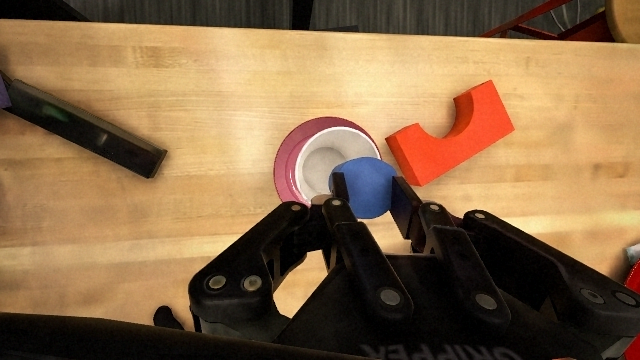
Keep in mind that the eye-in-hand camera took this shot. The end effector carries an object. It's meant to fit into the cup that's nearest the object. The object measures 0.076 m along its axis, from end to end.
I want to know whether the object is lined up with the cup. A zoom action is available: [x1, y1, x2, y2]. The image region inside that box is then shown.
[260, 130, 450, 320]
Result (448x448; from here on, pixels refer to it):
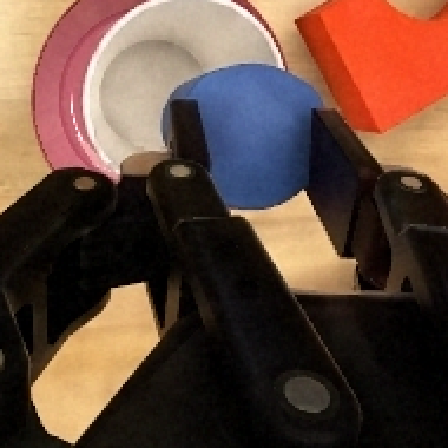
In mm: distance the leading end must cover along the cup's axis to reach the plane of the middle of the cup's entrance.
Unclear when looking along the axis: about 0 to 24 mm. A look from the side would settle it.
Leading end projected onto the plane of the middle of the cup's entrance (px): (210, 124)
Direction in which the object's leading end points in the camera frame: [-0.04, -0.03, 1.00]
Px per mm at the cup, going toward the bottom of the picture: 2.6
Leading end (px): (213, 125)
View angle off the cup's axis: 12 deg
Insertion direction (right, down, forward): [-0.13, -0.04, 0.99]
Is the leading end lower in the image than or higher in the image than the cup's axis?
Lower
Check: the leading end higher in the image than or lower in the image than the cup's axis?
Lower
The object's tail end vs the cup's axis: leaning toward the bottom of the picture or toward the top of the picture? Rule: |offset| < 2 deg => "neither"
neither
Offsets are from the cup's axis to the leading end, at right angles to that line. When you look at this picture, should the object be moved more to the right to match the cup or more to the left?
left
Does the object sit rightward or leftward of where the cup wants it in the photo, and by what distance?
Rightward, 10 mm
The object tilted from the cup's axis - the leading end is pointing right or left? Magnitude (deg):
5 deg right
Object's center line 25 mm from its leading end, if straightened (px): (231, 129)
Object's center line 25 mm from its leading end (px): (225, 127)
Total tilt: 5 deg
